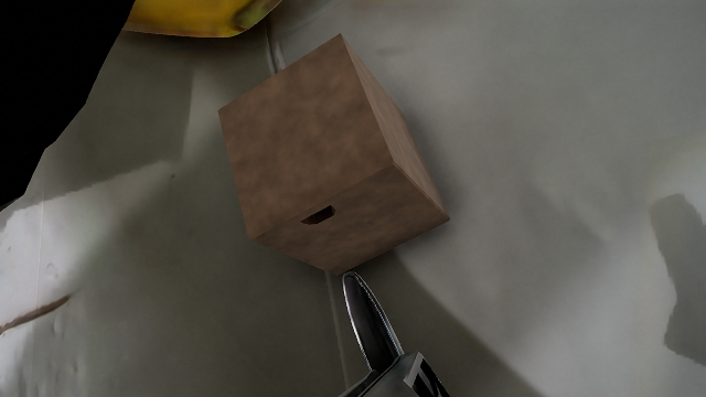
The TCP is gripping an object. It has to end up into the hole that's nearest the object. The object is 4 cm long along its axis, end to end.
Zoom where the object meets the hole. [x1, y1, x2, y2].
[190, 37, 550, 397]
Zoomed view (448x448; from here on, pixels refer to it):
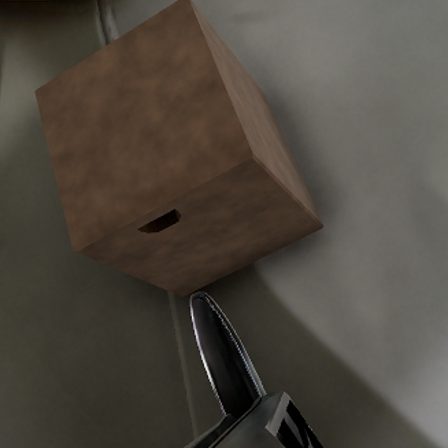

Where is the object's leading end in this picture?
(199, 293)

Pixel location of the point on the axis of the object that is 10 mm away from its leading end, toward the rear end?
(223, 349)

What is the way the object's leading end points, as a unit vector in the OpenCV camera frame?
[-0.39, -0.85, 0.34]

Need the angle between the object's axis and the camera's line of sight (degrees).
77

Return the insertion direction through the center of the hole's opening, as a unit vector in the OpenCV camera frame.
[-0.30, -0.84, 0.46]

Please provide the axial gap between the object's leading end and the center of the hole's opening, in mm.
19

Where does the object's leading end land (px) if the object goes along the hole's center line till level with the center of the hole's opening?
(168, 198)

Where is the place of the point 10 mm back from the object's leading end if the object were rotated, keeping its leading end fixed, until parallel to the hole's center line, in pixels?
(218, 349)

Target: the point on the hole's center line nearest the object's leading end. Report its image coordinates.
(191, 314)

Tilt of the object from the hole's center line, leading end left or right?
left

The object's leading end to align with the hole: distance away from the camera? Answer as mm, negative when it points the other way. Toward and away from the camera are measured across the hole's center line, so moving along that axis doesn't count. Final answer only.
+9

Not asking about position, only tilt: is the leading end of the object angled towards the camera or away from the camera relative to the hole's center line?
towards

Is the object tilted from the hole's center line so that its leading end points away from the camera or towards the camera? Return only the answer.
towards
